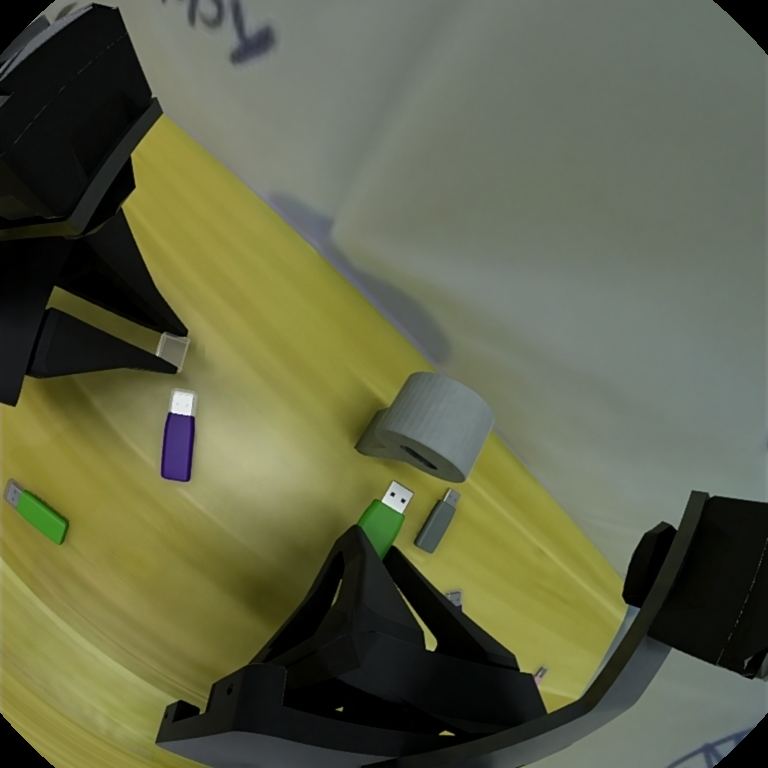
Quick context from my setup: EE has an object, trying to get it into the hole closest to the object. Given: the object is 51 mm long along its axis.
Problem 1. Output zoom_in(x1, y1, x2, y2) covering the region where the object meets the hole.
zoom_in(350, 420, 490, 560)
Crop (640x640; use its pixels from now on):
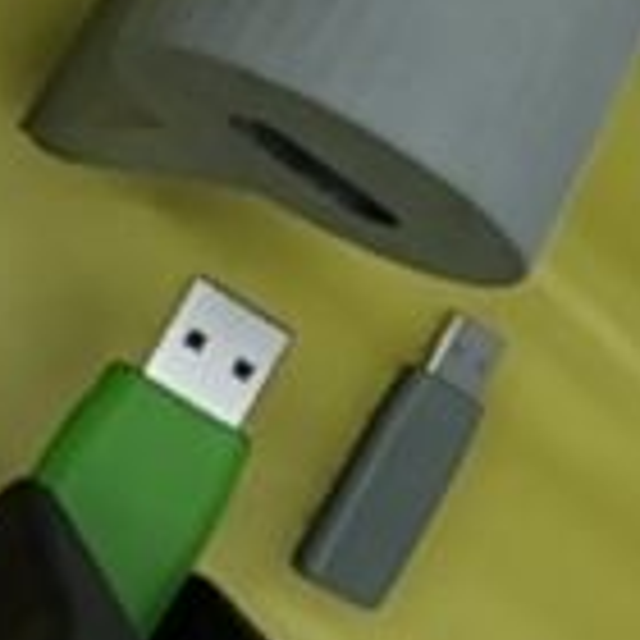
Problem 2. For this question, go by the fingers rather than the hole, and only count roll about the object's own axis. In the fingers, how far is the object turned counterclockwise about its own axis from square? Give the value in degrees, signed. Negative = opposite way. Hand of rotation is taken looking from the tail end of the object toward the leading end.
9
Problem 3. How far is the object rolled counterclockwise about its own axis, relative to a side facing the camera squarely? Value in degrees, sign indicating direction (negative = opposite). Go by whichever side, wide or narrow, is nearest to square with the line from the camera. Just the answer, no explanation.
-18
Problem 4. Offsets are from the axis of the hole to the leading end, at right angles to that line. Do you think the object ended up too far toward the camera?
No
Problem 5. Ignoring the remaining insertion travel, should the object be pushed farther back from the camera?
No.
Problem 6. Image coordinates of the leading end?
[241, 302]
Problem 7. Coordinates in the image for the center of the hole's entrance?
[315, 173]
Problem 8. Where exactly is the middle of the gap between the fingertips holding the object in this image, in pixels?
[77, 567]
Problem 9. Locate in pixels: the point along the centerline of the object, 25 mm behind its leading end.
[113, 516]
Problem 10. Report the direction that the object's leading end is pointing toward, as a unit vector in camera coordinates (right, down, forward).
[0.51, -0.78, 0.37]
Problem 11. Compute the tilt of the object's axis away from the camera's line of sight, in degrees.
81°
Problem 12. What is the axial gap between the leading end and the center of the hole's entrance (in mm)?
14.3 mm
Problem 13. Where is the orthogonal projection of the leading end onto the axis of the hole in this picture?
[244, 296]
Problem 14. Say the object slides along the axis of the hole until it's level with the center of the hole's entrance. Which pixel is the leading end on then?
[311, 182]
